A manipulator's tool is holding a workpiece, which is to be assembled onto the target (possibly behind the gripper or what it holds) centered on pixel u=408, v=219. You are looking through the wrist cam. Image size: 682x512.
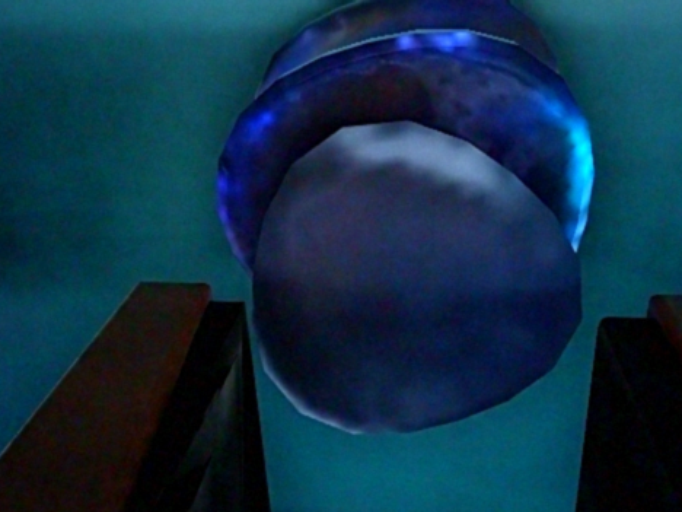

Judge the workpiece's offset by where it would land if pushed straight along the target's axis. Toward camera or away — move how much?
3 mm toward the camera.
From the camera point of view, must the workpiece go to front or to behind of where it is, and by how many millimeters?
To front, 3 mm
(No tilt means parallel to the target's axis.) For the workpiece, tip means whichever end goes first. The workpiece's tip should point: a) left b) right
b
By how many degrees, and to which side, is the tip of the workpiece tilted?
2° to the left
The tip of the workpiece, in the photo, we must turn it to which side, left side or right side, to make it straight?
right
